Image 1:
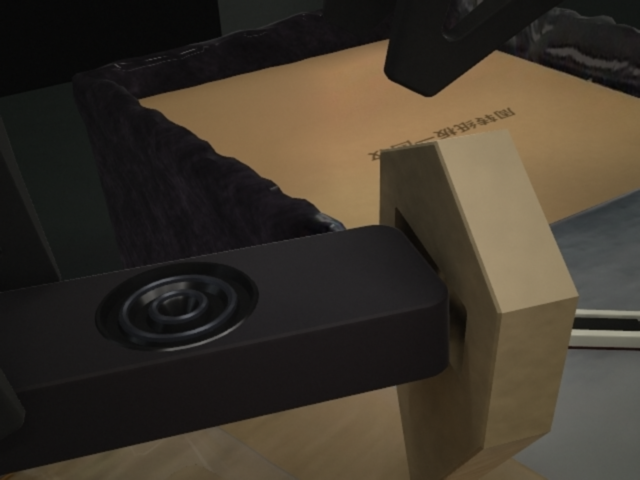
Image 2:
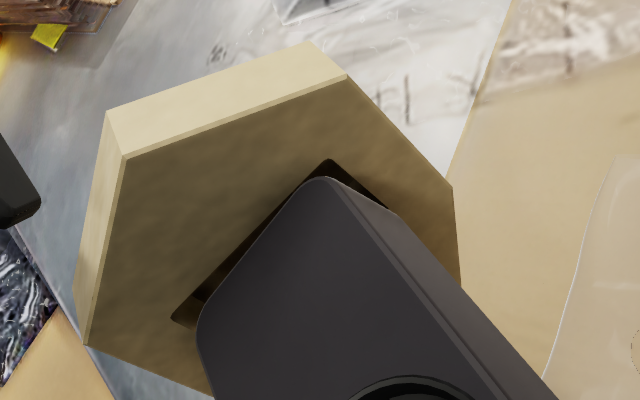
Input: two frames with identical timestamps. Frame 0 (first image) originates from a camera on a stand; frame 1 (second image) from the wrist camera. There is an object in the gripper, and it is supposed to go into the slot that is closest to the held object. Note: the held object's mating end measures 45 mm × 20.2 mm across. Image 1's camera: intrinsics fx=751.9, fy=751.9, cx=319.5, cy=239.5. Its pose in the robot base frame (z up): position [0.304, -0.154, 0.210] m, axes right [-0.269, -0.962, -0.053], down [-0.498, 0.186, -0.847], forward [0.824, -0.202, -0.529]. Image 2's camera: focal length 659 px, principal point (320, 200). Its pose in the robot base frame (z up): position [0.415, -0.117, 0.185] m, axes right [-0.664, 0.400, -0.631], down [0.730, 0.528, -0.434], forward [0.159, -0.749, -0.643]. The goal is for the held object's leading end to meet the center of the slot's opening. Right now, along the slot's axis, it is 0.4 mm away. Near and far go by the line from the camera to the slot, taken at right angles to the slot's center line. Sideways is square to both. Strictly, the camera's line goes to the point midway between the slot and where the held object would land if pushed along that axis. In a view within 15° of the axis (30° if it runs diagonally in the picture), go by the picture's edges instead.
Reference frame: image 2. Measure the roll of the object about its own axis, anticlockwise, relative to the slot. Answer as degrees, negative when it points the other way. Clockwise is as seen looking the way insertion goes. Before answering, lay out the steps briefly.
Across its leading end, its midline runs from (231, 323) to (340, 191)
Matched to the slot, that would run from (222, 319) to (347, 197)
So it's rolled about 8° anticlockwise
Answer: 8
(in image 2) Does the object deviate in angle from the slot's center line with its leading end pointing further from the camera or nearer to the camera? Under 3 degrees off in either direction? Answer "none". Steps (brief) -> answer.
If it were straight, the object would be seen about 44° from end-on
It's seen about 43° from end-on
Its back end leans 44 - 43 = 1° nearer to the camera, so its leading end points further from the camera
Answer: none
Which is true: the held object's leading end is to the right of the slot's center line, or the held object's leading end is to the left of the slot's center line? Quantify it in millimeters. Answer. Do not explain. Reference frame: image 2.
Right, 0.9 mm
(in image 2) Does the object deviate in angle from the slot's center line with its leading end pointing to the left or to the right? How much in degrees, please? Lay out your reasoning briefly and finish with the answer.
Leading end at (284, 259)
30 mm back along its center line: (342, 361)
If it were straight, that would be at (345, 360)
The difference has a component of 3.2 px to the left
At about 5.72 px/mm, that's 3.2 / 5.72 = 0.6 mm
Its back end leans asin(0.6 / 30) = 1° that way, so its leading end points to the right
Answer: Right, 1 degree
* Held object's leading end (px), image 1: (425, 288)
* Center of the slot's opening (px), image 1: (425, 287)
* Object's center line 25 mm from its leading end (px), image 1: (332, 306)
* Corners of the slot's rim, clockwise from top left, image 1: (394, 204), (468, 310), (460, 380), (393, 268)
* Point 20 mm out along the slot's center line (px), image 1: (352, 302)
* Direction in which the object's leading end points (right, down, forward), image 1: [0.97, -0.16, 0.20]
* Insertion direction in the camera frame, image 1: [0.96, -0.19, 0.20]
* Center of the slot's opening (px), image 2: (281, 261)
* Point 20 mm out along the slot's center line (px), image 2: (318, 325)
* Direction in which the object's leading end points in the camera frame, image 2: [-0.38, -0.53, 0.76]
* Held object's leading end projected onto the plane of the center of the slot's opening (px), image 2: (283, 258)
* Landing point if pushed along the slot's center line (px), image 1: (427, 288)
